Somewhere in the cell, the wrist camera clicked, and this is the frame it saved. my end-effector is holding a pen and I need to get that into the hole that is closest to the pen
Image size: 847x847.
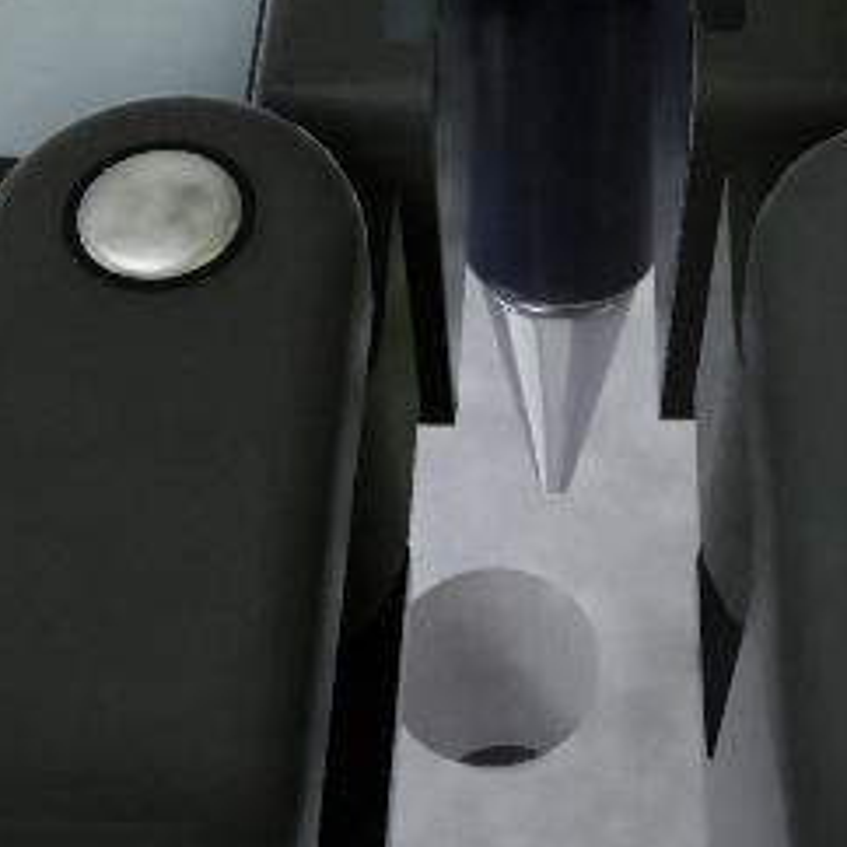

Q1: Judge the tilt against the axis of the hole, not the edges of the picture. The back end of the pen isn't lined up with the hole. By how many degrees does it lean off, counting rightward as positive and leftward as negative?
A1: +2°
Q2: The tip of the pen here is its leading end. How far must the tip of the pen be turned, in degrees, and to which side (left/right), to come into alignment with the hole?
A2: 2 degrees, right
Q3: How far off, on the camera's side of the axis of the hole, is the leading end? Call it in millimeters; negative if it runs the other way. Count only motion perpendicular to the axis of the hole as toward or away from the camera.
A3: 1.0
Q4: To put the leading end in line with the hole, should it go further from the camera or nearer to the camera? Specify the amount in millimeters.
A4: 1.0 mm further
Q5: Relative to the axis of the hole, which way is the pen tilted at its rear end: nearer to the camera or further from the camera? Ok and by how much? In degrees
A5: 16° further
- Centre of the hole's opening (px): (493, 664)
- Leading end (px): (554, 488)
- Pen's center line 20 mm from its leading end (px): (559, 253)
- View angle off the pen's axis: 47°
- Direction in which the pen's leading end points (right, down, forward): [-0.04, 0.77, 0.63]
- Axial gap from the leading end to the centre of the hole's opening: 29.9 mm
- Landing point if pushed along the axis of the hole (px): (554, 671)
